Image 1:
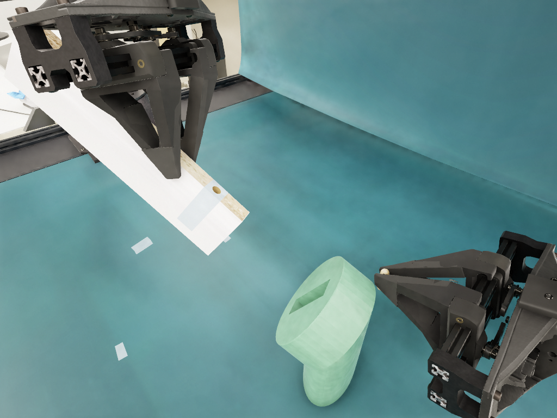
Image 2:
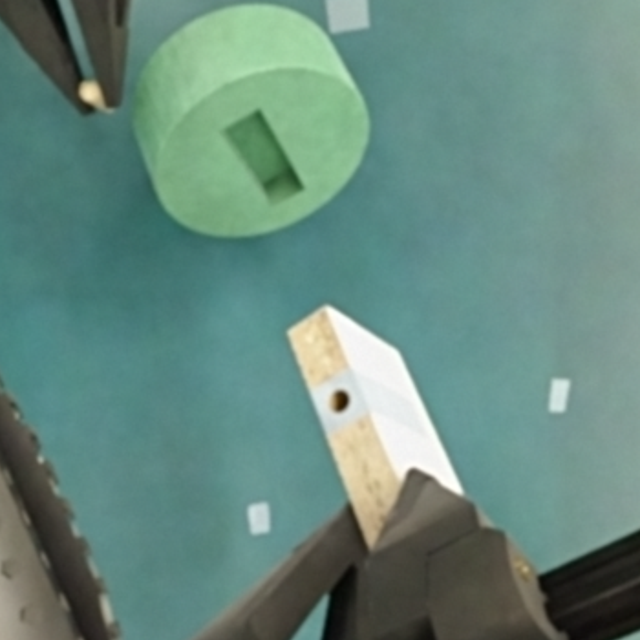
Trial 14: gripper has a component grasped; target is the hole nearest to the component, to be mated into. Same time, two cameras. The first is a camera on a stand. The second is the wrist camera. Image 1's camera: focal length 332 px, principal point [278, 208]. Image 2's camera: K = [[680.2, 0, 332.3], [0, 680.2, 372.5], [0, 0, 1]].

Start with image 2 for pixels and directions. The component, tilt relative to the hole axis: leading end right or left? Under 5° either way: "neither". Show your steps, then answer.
Leading end at [346, 342]
30 mm back along its center line: [376, 412]
If it were straight, that would be at [379, 413]
The difference has a component of 1.9 px left
At about 2.88 px/mm, that's 1.9 / 2.88 = 0.7 mm
Its tail end leans asin(0.7 / 30) = 1° that way, so its leading end points right
Answer: neither
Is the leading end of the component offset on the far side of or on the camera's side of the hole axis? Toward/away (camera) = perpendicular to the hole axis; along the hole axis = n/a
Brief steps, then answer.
Image 2: leading end at [346, 342], hole at [266, 162]
Image 1: leading end at [228, 234], hole at [308, 297]
Let g be the gap along the axis, d the offset away from image 2's camera, and s the offset to the right in image 2
s ≈ -0.4 mm
In image 2 it looks 68.8 mm out along the axis: 0.76 g + 0.65 d = 68.8
In image 1 it looks 86.1 mm out along the axis: 0.96 g + 0.26 d - 0.15 s = 86.1
Solving: g = 89.2 mm, d = 1.5 mm
Answer: Far side
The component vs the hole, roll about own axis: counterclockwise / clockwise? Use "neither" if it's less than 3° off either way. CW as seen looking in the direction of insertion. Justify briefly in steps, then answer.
Across its leading end, its midline runs from [329, 354] to [364, 331]
Matched to the hole, that would run from [327, 352] to [366, 333]
So it's rolled about 14° counterclockwise
Answer: Counterclockwise
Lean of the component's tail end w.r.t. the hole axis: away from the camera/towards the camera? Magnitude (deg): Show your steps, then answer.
Leading end at [346, 342]
30 mm back along its center line: [376, 412]
If it were straight, that would be at [379, 413]
The difference has a component of 2.1 px towards the camera
At about 0.91 px/mm, that's 2.1 / 0.91 = 2.3 mm
Its tail end leans asin(2.3 / 30) = 4° that way, so its leading end points away from the camera
Answer: 4° towards
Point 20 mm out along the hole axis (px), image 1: [290, 283]
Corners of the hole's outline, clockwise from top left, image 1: [296, 299], [330, 278], [323, 295], [288, 314]
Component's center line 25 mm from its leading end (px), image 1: [206, 215]
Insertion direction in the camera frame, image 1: [0.77, 0.63, 0.07]
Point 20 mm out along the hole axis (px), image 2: [282, 198]
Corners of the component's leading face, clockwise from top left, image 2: [288, 331], [326, 306], [396, 352], [363, 372]
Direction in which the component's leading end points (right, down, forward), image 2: [-0.33, -0.82, 0.46]
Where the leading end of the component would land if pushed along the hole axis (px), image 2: [266, 165]
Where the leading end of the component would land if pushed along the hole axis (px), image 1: [307, 297]
